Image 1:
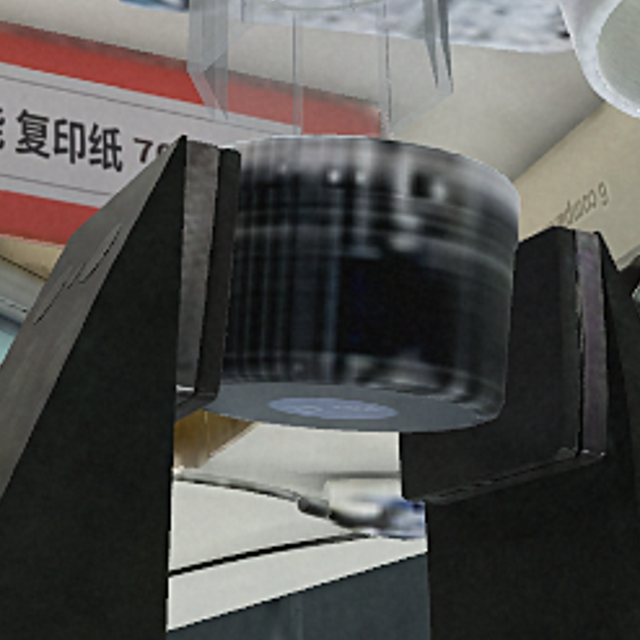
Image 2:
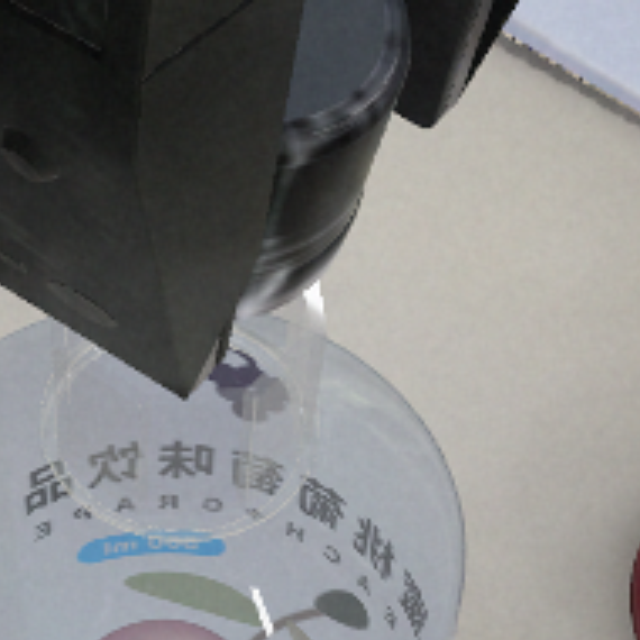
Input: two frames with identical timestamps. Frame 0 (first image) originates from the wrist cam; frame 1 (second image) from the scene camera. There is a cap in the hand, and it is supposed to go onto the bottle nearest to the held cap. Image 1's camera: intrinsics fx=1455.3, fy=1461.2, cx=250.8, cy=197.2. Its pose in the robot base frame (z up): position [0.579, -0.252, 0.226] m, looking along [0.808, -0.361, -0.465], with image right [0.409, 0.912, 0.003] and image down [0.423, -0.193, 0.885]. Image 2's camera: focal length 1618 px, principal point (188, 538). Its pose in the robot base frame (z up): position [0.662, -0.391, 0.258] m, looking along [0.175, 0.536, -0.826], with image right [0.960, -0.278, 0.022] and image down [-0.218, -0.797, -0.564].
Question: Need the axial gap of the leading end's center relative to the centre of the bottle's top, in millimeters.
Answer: 12.9 mm

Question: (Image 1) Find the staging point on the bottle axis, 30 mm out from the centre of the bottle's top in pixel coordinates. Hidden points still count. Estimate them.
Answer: (329, 372)

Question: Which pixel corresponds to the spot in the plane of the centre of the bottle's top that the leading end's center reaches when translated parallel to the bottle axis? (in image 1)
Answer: (340, 72)

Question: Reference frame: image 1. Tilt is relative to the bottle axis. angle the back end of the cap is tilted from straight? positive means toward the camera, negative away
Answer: -11°

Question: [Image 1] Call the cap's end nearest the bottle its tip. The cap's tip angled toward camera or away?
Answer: toward

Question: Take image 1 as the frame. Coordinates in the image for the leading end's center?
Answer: (345, 190)

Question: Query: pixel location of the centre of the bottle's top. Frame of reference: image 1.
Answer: (320, 83)

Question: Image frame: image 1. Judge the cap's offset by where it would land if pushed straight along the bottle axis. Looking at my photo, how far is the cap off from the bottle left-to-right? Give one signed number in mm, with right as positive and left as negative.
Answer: +2.0 mm

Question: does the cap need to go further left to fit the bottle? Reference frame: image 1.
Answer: yes

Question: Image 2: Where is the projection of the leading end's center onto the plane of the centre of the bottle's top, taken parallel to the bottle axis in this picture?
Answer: (166, 279)

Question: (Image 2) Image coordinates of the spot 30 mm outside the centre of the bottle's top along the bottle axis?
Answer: (193, 21)

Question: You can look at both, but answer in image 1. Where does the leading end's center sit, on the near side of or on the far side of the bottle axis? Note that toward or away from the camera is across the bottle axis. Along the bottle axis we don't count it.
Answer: near side

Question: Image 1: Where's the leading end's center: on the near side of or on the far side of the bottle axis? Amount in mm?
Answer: near side, 1.9 mm

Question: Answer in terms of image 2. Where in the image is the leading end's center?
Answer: (168, 172)

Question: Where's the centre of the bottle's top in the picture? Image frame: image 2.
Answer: (185, 296)

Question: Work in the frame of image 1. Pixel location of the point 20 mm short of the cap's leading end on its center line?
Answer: (332, 406)

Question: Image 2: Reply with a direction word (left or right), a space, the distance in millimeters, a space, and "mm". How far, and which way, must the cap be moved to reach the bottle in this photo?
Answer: right 1.7 mm
